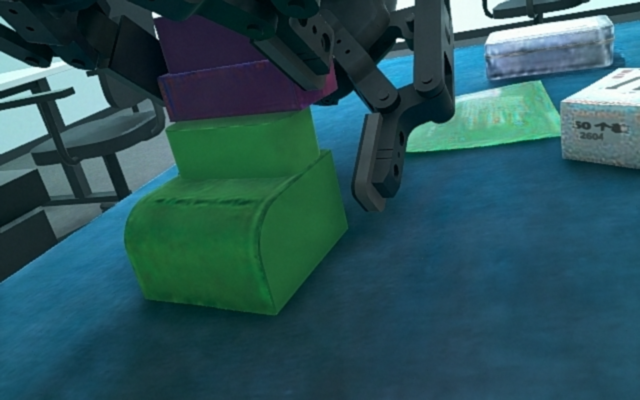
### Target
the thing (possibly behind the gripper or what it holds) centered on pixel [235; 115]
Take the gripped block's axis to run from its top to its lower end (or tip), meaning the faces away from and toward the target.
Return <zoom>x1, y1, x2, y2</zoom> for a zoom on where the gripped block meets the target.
<zoom>110, 0, 390, 280</zoom>
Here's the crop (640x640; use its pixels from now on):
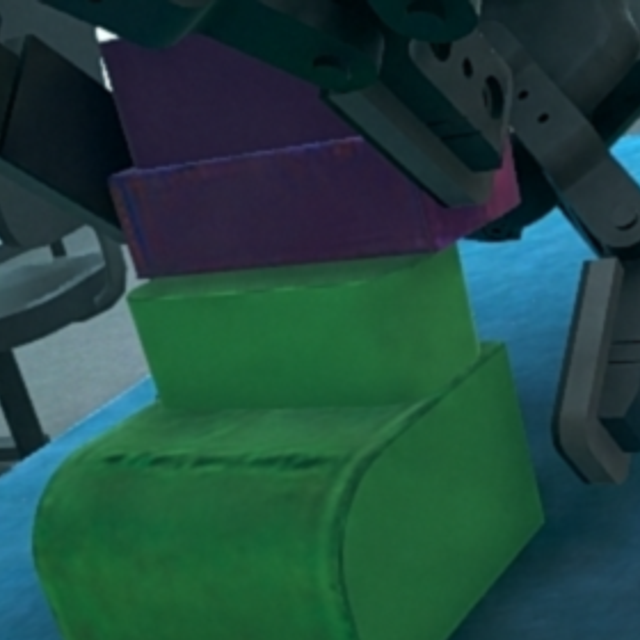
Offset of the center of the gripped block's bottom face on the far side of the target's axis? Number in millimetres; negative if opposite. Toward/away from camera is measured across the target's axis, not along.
4.2
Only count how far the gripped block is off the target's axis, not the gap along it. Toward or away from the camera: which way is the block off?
Away from the camera
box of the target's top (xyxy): [123, 230, 451, 298]
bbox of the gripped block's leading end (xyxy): [137, 202, 522, 283]
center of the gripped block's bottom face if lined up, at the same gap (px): (285, 258)
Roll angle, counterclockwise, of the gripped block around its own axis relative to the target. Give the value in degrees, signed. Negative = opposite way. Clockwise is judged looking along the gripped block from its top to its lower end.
0
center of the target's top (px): (286, 264)
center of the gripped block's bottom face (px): (326, 243)
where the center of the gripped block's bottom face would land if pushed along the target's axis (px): (328, 249)
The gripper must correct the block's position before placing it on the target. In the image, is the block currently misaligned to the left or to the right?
To the right
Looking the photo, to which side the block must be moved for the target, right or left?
Left
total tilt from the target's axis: 0°
